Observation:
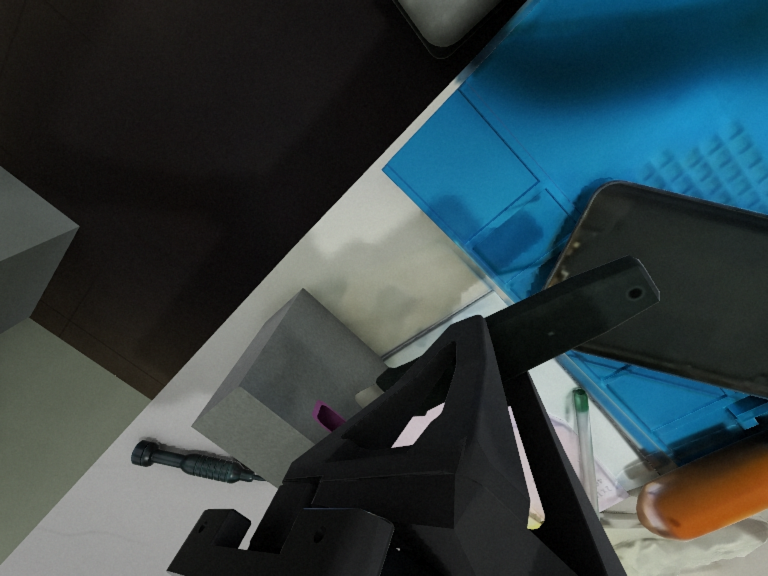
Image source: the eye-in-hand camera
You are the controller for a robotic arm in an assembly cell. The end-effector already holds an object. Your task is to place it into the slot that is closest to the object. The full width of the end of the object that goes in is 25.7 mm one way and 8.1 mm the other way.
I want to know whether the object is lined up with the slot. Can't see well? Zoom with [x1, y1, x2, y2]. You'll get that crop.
[260, 260, 540, 540]
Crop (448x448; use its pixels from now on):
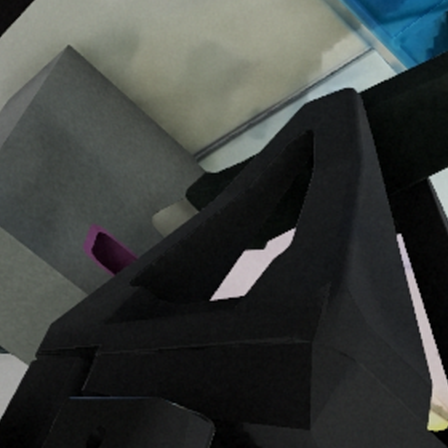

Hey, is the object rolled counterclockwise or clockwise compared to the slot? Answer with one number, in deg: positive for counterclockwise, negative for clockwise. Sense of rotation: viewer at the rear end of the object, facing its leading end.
+2

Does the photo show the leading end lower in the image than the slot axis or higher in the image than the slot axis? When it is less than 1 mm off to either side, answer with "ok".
ok

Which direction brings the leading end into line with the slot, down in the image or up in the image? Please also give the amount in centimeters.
Down, 0.05 cm

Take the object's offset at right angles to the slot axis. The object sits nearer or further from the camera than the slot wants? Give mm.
Further, 2.0 mm.

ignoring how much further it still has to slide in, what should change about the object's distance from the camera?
make it closer

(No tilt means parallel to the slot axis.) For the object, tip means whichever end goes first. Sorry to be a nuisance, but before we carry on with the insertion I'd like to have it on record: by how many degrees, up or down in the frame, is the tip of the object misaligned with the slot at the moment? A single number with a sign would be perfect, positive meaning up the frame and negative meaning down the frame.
+6°
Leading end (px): (170, 242)
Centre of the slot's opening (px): (130, 270)
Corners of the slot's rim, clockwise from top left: (99, 228), (168, 284), (161, 312), (89, 254)
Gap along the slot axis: 1.53 cm
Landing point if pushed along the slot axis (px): (133, 265)
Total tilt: 6°
